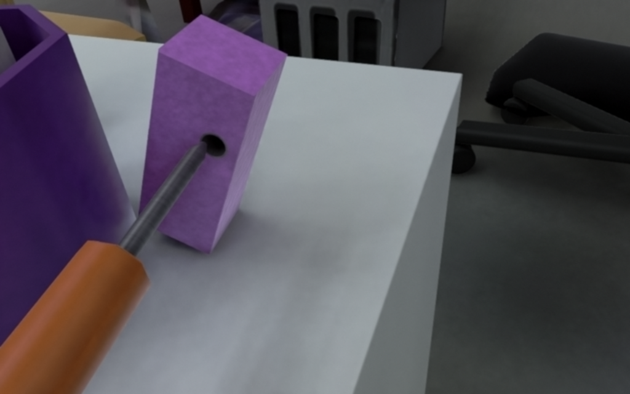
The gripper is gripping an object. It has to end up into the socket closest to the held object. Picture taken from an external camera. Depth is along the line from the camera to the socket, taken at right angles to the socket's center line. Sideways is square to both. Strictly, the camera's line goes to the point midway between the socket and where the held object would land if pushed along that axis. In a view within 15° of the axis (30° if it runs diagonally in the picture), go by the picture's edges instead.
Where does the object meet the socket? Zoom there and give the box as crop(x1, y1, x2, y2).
crop(140, 100, 250, 210)
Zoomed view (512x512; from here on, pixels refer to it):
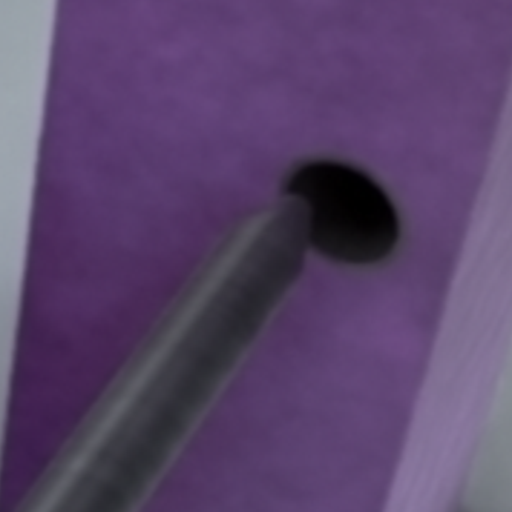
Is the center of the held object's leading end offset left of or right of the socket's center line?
left
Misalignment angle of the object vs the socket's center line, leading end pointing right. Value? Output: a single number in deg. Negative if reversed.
-3
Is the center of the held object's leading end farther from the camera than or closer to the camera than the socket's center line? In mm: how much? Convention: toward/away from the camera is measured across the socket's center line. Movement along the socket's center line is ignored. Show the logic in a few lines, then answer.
Leading end at [300, 203], socket at [342, 213]
Gap along the axis ≈ 3.7 mm
Pushed straight in, it lands at [327, 171]
Its miss has a component of 23.5 px closer to the camera
Scale that way ≈ 11.92 px/mm
Offset = 23.5 / 11.92 = 2.0 mm
Final answer: 2.0 mm closer
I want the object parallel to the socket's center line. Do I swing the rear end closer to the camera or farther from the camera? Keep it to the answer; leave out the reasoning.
closer
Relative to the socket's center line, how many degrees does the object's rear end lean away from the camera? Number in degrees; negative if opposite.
2
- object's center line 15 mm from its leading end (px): [185, 362]
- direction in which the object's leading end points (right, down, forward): [0.27, -0.66, 0.70]
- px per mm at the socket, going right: 16.7
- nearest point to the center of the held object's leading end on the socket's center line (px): [316, 246]
